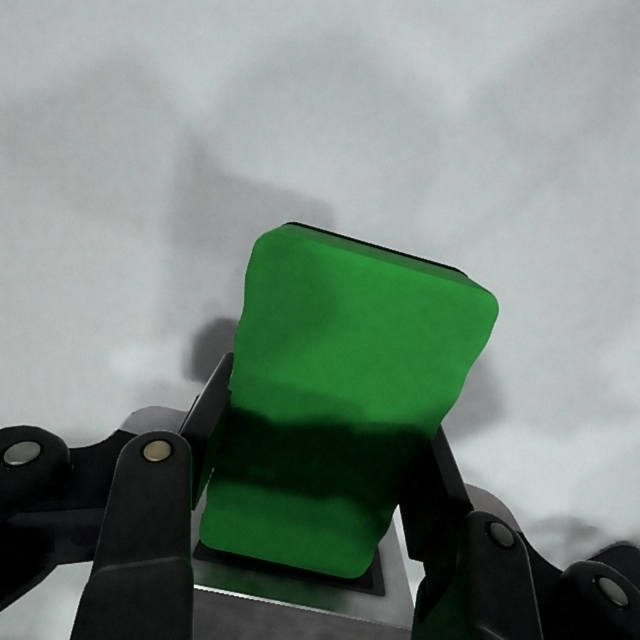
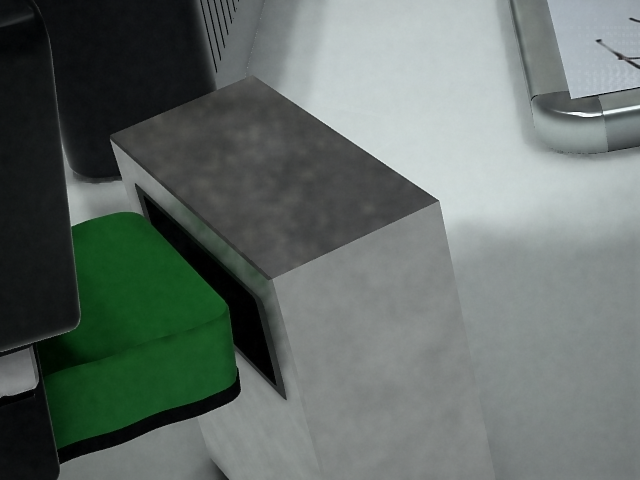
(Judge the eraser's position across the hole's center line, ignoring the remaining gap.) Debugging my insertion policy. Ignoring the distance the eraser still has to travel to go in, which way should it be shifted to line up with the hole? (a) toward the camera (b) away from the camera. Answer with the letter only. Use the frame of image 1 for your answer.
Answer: b
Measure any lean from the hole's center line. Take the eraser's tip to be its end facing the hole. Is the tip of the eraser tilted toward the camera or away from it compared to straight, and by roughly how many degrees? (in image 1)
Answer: Away from the camera, 6°
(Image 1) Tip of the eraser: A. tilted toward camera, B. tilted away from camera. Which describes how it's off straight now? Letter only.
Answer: B
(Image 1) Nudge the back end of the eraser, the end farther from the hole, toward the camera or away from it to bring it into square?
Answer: Away from it
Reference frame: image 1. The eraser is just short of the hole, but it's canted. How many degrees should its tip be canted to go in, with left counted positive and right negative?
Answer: -2°
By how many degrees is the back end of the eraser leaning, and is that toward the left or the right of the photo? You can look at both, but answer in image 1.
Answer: 2°, toward the right.
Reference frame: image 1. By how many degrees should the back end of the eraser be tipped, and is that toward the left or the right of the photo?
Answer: 2°, toward the left.
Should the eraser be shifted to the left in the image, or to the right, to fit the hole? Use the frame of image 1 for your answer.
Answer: It should be shifted to the right.
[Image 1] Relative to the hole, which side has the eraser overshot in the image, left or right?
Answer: Left
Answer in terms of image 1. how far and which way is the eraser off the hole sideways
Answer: 4.2 mm left
